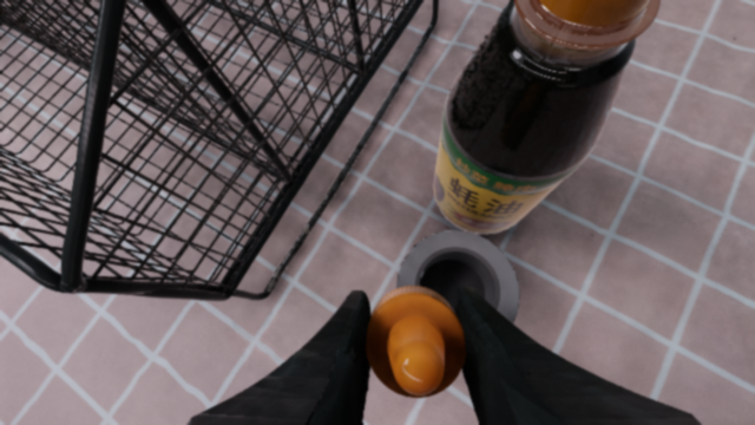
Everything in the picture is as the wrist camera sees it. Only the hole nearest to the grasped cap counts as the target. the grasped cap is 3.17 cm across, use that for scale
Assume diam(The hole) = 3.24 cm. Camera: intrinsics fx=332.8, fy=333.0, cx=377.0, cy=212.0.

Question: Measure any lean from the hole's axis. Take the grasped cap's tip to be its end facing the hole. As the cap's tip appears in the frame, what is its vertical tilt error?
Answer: Tip tilted up
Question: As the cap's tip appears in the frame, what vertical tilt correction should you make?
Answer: Tip tilted down
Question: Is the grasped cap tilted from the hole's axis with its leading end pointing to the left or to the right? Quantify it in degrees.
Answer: 1° left
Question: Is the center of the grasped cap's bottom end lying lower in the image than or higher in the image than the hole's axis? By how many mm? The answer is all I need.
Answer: 16.5 mm lower
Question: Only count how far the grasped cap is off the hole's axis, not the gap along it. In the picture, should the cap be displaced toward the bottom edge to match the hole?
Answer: No
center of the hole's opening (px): [457, 288]
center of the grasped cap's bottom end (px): [413, 331]
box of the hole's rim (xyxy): [419, 251, 495, 328]
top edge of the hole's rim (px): [454, 251]
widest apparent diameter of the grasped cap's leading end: 95 px
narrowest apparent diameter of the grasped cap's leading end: 90 px
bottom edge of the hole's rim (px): [459, 328]
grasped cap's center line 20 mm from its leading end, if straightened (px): [413, 334]
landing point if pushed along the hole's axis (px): [413, 328]
